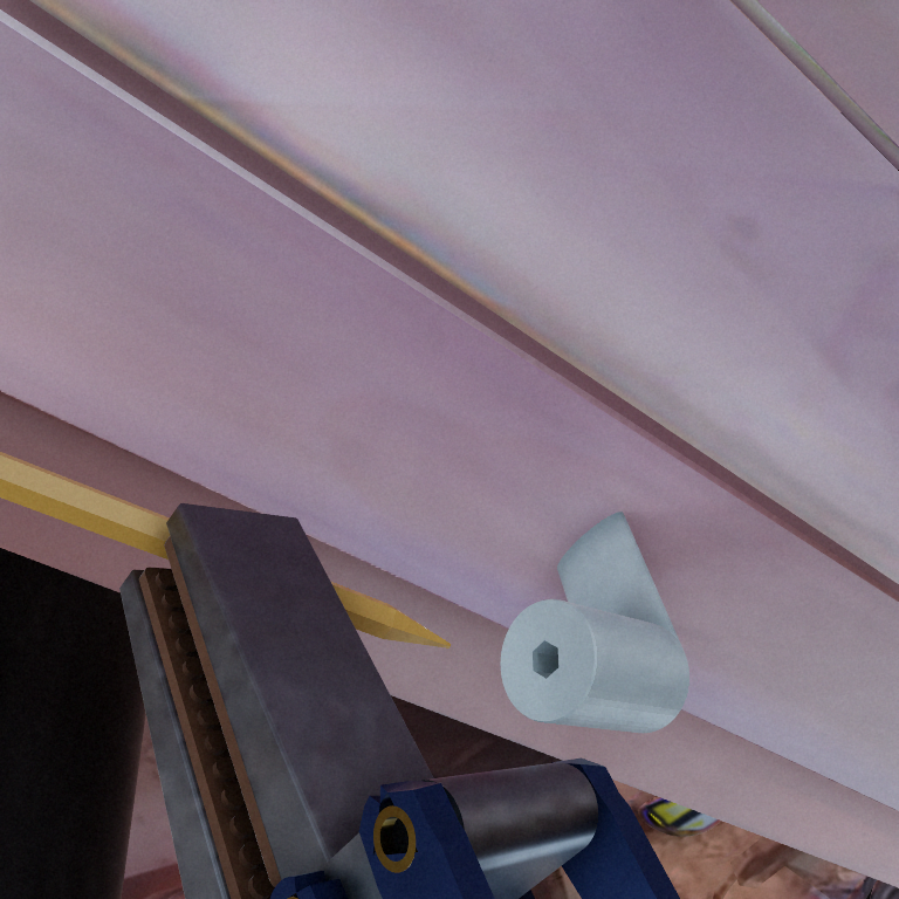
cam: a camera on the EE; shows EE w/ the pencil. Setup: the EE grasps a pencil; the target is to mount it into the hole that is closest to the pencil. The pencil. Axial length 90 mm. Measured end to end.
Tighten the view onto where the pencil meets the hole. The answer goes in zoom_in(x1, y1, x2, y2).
zoom_in(270, 520, 630, 880)
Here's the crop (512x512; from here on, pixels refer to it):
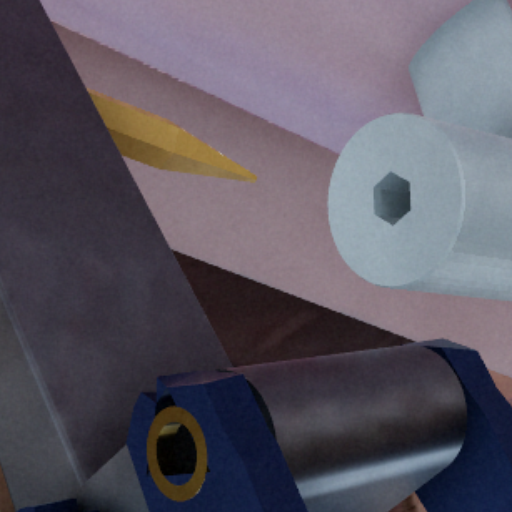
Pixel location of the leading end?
(254, 178)
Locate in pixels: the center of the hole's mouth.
(391, 198)
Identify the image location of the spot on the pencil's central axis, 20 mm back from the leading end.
(122, 128)
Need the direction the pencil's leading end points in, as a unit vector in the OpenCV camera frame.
[0.79, 0.40, 0.46]
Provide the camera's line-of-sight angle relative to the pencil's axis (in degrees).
58°
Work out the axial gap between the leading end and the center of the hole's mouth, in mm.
22.7 mm
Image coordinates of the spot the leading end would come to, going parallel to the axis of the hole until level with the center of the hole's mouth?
(368, 198)
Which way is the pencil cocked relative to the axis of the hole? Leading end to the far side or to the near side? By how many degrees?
near side, 13°
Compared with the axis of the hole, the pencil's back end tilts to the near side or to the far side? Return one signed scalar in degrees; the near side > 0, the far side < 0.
-13
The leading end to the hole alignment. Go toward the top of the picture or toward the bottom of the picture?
up
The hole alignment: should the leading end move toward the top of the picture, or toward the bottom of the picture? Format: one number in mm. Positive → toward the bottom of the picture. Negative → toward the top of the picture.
-0.6
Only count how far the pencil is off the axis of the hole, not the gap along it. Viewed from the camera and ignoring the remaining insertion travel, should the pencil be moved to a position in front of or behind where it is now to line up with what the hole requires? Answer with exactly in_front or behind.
in_front
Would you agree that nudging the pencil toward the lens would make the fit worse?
No
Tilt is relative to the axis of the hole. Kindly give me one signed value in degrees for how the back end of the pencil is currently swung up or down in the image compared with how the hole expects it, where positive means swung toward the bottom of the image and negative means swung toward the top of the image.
-9°
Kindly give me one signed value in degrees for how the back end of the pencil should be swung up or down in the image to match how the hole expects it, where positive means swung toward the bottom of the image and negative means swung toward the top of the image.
+9°
